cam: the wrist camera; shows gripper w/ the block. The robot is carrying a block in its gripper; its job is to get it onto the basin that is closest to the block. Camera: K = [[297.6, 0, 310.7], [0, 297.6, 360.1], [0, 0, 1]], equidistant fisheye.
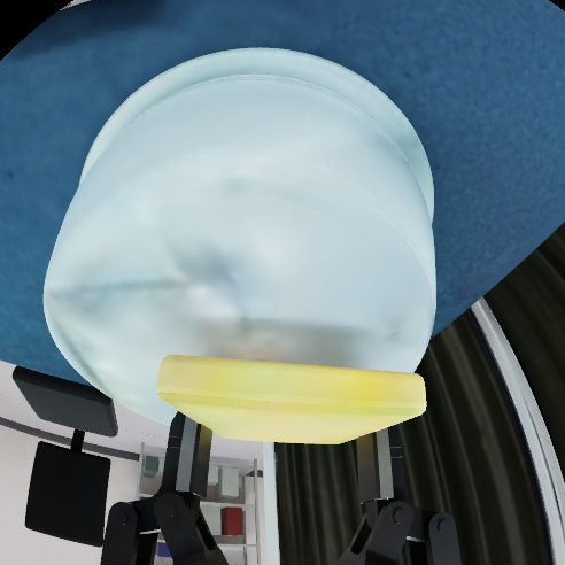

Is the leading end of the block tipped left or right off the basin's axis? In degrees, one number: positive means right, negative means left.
4
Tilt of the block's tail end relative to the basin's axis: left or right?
left
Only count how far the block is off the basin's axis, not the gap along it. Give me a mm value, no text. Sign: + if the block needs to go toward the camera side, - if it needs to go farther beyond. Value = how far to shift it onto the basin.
-5.7
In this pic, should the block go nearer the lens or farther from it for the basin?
Farther
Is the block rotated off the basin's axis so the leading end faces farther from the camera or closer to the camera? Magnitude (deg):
closer, 15°
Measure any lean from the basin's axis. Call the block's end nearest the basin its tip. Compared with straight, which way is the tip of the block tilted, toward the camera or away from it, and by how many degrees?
Toward the camera, 15°
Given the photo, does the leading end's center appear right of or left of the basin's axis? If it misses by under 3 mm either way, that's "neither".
right
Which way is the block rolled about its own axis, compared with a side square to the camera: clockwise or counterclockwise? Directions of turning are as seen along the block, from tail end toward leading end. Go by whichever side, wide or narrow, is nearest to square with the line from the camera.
clockwise
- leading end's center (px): (287, 403)
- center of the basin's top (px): (234, 373)
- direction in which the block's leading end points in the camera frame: [0.02, -0.94, 0.35]
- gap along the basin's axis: 18.1 mm
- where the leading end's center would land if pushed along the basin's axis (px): (286, 367)
